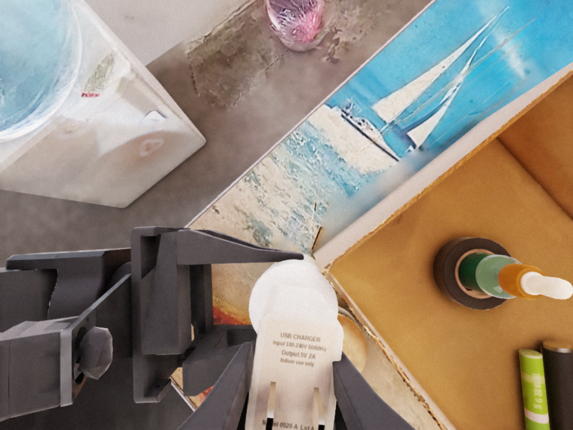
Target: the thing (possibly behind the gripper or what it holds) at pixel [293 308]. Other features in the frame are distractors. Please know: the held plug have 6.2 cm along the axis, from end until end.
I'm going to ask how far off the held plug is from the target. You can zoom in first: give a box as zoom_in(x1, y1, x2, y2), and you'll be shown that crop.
zoom_in(190, 180, 440, 430)
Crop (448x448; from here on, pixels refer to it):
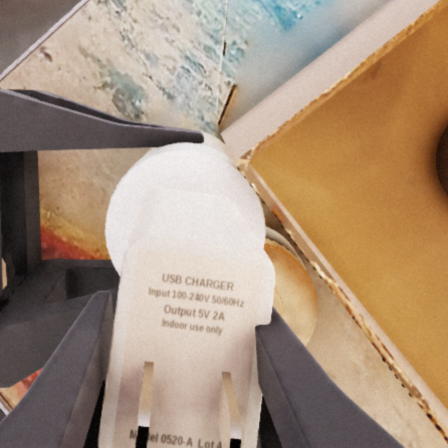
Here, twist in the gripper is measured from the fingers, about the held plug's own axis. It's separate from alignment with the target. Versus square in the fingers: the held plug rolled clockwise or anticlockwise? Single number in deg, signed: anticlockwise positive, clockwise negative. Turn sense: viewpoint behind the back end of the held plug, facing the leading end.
-9
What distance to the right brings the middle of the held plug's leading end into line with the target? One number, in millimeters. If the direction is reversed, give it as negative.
0.3
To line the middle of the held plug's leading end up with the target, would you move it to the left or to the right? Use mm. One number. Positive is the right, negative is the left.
0.3
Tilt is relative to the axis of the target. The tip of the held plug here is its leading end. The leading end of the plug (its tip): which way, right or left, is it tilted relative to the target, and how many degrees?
Left, 3°
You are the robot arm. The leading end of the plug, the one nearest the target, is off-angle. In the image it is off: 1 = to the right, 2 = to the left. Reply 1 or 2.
2
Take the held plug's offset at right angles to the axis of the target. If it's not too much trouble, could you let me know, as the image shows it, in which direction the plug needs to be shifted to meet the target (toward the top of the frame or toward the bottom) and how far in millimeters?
Toward the top of the frame, 2.3 mm
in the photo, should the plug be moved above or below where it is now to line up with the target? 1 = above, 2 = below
1
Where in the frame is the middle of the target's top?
(184, 230)
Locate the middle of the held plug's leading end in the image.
(180, 266)
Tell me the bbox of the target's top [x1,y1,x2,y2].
[106, 150, 264, 311]
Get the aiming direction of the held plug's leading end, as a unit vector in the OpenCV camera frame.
[-0.01, 0.08, 1.00]
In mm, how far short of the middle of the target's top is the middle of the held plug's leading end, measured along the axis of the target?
Unclear from nearly end-on: roughly 15 to 32 mm. A side view would help.
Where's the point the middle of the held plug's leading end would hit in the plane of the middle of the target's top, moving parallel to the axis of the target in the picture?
(183, 237)
